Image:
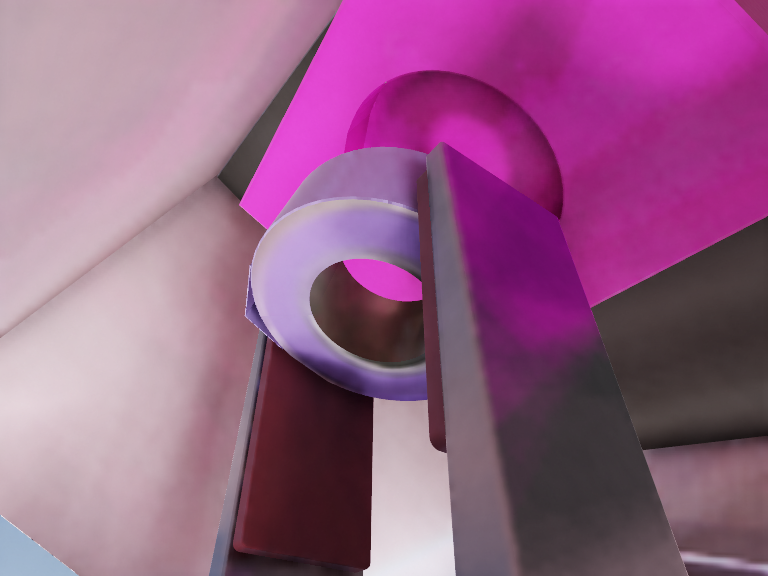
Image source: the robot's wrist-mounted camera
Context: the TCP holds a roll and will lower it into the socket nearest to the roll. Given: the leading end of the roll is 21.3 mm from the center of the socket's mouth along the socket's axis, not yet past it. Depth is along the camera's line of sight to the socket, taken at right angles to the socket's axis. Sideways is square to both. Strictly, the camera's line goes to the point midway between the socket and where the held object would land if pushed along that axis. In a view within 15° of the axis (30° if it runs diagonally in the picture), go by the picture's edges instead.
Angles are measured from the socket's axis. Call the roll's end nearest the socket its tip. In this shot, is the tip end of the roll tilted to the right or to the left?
It's tilted to the left.

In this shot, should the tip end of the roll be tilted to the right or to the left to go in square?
It should be tilted to the right.

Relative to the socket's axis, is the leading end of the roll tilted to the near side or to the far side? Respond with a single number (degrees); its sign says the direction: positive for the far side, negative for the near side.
11

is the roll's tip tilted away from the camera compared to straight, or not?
yes

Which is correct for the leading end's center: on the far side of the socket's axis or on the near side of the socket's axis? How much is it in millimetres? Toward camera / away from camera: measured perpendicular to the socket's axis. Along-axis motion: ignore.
far side, 3.0 mm
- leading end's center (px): (389, 255)
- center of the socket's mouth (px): (438, 186)
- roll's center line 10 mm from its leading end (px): (375, 288)
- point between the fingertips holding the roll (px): (391, 284)
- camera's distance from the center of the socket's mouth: 11.9 cm
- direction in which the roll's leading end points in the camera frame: [0.24, -0.62, 0.75]
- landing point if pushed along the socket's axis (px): (435, 197)
